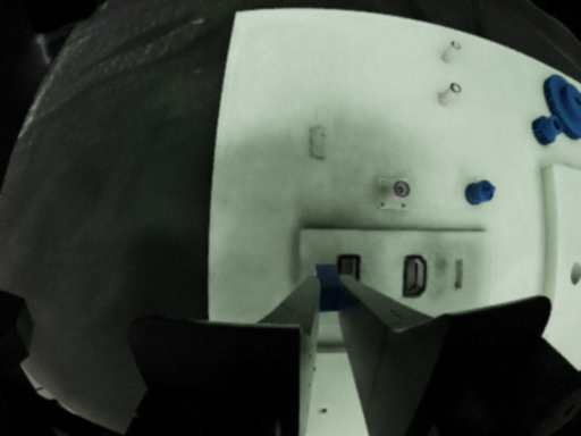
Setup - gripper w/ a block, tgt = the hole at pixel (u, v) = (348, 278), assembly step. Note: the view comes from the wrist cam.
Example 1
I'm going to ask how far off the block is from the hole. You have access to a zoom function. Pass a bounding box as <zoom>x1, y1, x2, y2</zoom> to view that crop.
<zoom>250, 210, 380, 340</zoom>
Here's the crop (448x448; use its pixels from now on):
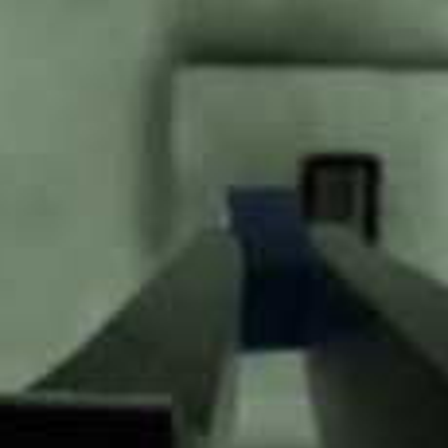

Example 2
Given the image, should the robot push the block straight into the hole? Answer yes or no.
No. Swing the block's rear end 6 degrees toward the top of the picture, pivoting on its leading end. Roll it 3 degrees clockwise, as seen from its rear end. Move the block 13 mm to the right. Then push it straight in.

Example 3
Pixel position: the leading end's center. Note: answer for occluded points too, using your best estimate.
(253, 246)

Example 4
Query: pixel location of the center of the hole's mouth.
(338, 235)

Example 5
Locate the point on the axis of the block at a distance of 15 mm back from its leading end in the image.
(264, 278)

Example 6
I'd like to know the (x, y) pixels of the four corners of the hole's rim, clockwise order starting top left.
(315, 169), (365, 169), (360, 300), (310, 300)

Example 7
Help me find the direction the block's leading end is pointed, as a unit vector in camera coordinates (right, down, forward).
[0.03, -0.03, 1.00]

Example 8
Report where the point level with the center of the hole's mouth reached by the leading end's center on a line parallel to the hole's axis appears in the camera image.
(248, 237)
